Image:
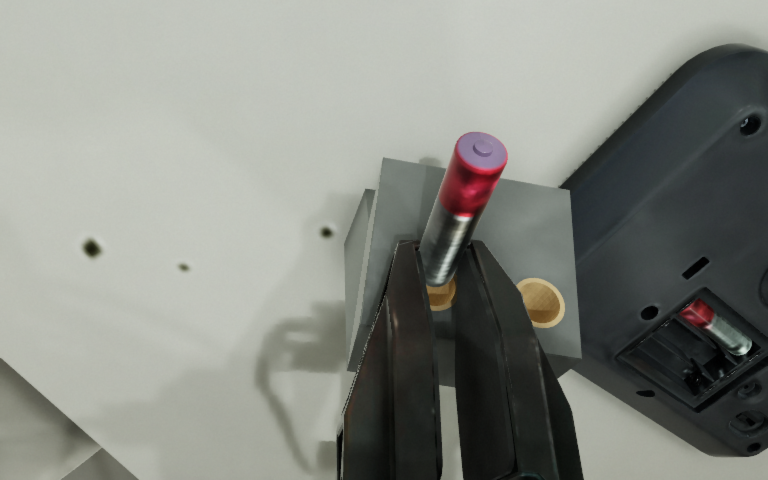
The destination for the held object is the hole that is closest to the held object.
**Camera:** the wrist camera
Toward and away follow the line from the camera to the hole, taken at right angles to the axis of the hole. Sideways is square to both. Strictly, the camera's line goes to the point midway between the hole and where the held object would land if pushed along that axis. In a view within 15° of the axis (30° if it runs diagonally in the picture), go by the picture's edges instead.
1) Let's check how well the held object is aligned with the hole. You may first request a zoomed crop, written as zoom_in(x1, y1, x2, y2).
zoom_in(310, 120, 510, 320)
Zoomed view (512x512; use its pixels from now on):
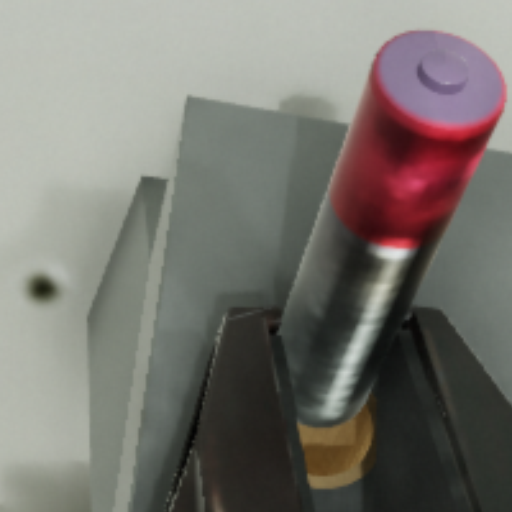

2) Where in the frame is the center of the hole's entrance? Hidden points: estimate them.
(316, 422)

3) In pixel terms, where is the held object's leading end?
(313, 386)

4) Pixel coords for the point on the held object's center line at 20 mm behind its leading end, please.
(363, 264)

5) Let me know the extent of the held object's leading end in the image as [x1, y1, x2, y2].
[261, 342, 365, 432]

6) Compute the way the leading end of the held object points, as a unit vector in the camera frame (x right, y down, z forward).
[-0.15, 0.57, 0.81]

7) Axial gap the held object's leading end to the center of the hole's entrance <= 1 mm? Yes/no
no

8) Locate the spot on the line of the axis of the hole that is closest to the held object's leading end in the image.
(323, 407)

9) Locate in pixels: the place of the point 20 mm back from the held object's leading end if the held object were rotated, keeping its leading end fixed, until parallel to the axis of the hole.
(363, 279)

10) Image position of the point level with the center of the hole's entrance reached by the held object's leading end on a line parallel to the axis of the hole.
(306, 402)

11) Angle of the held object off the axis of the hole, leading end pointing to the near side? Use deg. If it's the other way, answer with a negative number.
4.4

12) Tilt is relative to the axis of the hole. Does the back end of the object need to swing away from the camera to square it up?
No

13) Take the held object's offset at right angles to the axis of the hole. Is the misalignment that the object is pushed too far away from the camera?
Yes

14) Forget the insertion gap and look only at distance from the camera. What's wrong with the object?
Too far from the camera.
